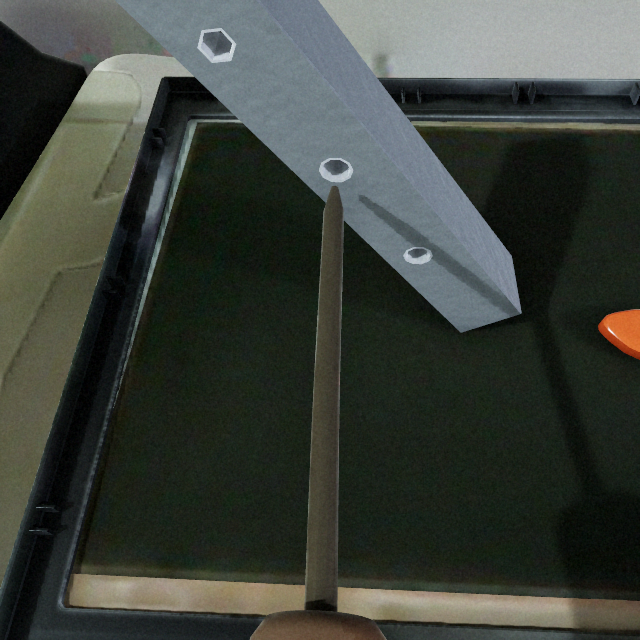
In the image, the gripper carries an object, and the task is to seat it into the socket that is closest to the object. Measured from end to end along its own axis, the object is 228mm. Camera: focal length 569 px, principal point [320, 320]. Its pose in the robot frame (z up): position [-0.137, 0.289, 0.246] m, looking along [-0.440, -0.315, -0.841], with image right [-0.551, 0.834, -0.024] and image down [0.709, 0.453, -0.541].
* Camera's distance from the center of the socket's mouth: 16.3 cm
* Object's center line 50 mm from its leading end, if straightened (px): [327, 345]
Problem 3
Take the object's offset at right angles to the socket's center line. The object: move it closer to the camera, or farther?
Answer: Closer
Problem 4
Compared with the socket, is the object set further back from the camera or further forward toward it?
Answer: Further back
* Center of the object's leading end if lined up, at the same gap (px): [335, 182]
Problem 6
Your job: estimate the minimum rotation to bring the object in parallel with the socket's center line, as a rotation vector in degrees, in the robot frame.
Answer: [-2, 4, -1]
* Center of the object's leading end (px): [334, 189]
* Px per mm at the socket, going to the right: 3.6
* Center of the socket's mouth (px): [336, 170]
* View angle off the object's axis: 40°
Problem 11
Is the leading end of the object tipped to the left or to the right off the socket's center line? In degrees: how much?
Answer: 0°
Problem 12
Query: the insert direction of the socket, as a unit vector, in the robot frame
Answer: [-0.86, -0.51, 0.00]
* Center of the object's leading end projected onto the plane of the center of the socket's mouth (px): [335, 176]
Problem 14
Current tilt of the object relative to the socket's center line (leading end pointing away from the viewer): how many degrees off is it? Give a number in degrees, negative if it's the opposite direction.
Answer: 5
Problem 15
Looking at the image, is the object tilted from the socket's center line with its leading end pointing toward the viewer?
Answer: No
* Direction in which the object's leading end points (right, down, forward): [0.04, -0.80, 0.60]
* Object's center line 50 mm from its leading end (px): [329, 336]
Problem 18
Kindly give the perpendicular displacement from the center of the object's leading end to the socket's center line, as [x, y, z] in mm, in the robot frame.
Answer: [-0.1, 0.2, 2.4]
